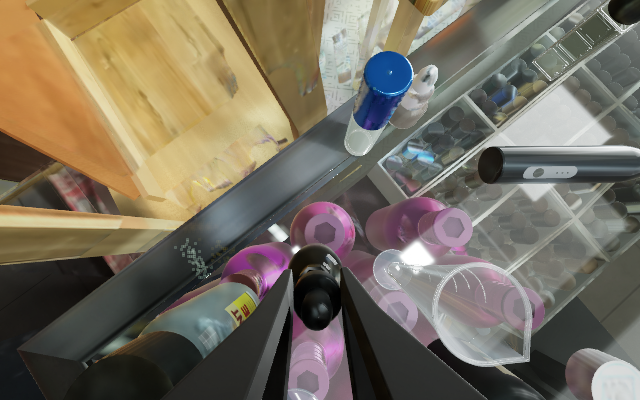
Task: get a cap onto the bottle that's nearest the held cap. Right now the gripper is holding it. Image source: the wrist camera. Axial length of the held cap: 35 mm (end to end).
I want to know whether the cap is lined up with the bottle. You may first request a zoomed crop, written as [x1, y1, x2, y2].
[270, 240, 370, 340]
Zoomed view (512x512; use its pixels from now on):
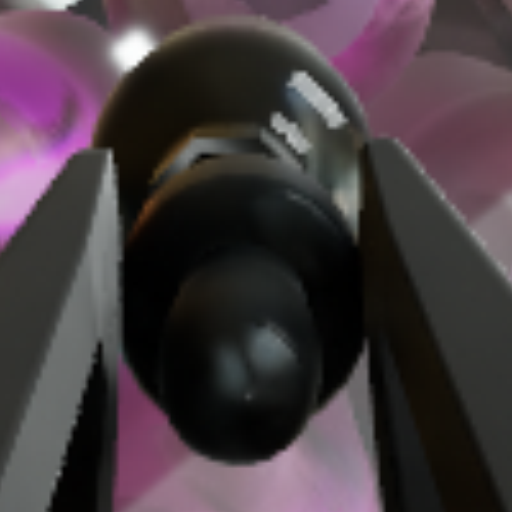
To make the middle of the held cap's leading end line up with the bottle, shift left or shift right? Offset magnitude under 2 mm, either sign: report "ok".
ok
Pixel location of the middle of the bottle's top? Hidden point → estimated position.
[228, 219]
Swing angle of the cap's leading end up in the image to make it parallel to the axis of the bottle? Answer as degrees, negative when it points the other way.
0
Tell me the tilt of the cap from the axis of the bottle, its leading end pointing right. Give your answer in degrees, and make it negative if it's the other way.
0
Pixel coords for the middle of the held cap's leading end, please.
[242, 271]
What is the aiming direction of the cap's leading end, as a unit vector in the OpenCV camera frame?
[0.00, 0.13, 0.99]
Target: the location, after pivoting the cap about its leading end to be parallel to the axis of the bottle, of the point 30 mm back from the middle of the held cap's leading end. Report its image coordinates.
[240, 373]
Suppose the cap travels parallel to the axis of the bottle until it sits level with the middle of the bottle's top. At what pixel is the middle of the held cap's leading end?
[242, 252]
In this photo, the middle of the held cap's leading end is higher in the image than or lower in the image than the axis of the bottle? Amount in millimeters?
lower, 3.2 mm
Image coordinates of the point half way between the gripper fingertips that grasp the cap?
[238, 199]
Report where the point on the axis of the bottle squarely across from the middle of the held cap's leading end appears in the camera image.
[226, 236]
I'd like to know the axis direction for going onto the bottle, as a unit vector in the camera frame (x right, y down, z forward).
[-0.01, 0.13, 0.99]
